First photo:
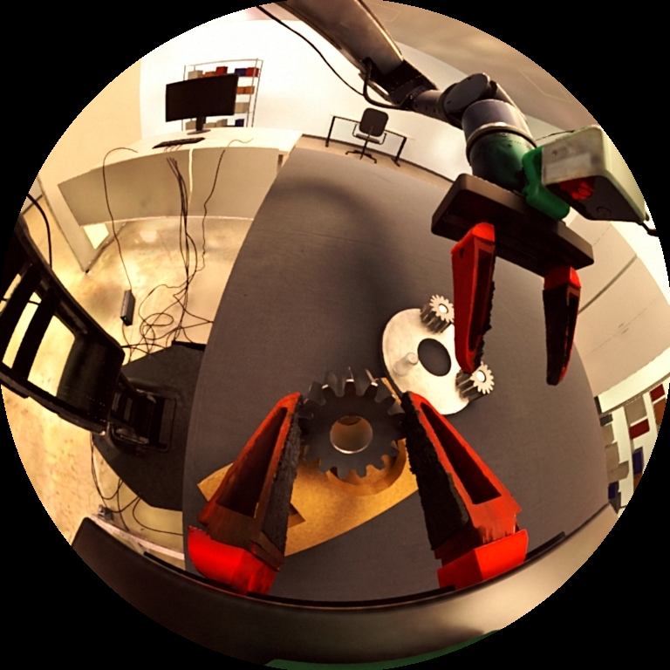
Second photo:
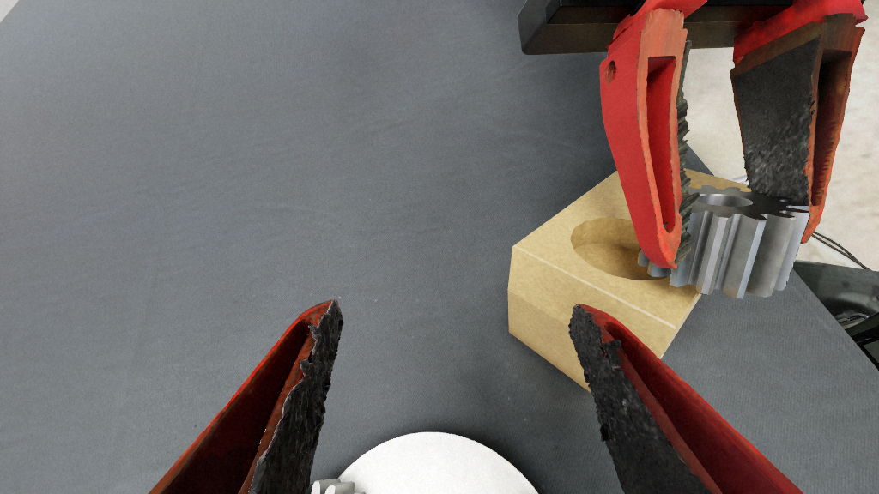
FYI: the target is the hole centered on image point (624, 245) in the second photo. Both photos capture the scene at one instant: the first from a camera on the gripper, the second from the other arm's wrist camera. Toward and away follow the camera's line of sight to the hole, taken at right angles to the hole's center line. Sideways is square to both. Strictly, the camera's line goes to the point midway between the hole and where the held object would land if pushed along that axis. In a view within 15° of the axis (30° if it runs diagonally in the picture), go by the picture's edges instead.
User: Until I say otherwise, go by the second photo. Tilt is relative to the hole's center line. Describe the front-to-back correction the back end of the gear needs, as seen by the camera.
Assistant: Leaning toward the camera
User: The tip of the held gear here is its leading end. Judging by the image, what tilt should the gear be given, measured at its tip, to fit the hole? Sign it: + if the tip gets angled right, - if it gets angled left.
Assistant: -10°
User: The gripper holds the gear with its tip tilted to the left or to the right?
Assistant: The tip is tilted to the right.
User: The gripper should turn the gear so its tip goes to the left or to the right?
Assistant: So the tip goes to the left.
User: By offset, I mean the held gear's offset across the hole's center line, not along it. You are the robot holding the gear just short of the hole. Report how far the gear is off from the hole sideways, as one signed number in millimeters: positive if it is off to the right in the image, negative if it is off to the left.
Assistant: +28 mm
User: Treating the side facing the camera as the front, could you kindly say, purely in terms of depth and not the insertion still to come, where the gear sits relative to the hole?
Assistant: In front of it
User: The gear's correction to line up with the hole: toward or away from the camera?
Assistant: Away
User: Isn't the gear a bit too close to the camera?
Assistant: Yes
